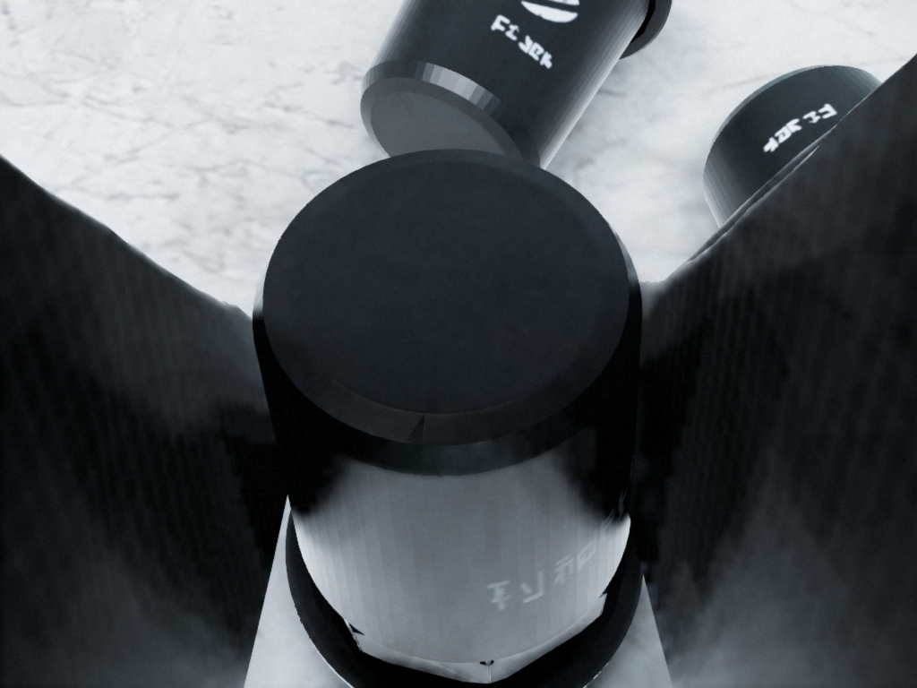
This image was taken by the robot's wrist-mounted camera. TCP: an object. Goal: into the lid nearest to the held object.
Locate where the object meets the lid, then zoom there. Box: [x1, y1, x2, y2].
[110, 128, 670, 688]
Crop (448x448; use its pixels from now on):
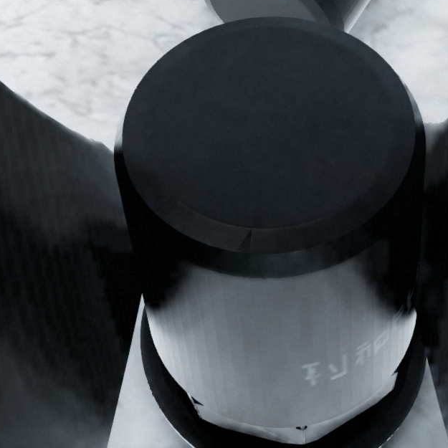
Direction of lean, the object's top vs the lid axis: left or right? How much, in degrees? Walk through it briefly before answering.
Bottom at [283, 318]
30 mm back along its center line: [273, 190]
If it were straight, that would be at [304, 195]
The difference has a component of 31.6 px left
At about 10.95 px/mm, that's 31.6 / 10.95 = 2.9 mm
Its top leans asin(2.9 / 30) = 6° that way, so its bottom points right
Answer: 6° left
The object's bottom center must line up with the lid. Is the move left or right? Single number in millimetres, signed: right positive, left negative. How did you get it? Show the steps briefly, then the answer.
Bottom at [283, 318], lid at [285, 327]
Gap along the axis ≈ 3.2 mm
Pushed straight in, it lands at [282, 328]
Its miss has a component of 2.9 px left
Scale that way ≈ 7.9 px/mm
Offset = 2.9 / 7.9 = 0.4 mm
Answer: 0.4
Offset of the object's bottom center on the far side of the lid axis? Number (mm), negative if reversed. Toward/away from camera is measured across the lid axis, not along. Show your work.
Bottom at [283, 318], lid at [285, 327]
Gap along the axis ≈ 3.2 mm
Pushed straight in, it lands at [282, 328]
Its miss has a component of 1.6 px towards the camera
Scale that way ≈ 7.48 px/mm
Offset = 1.6 / 7.48 = 0.2 mm
Answer: -0.2
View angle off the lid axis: 21°
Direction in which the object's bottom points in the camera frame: [0.04, 0.55, 0.84]
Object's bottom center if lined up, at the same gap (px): [287, 317]
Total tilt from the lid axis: 6°
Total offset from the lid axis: 0.4 mm
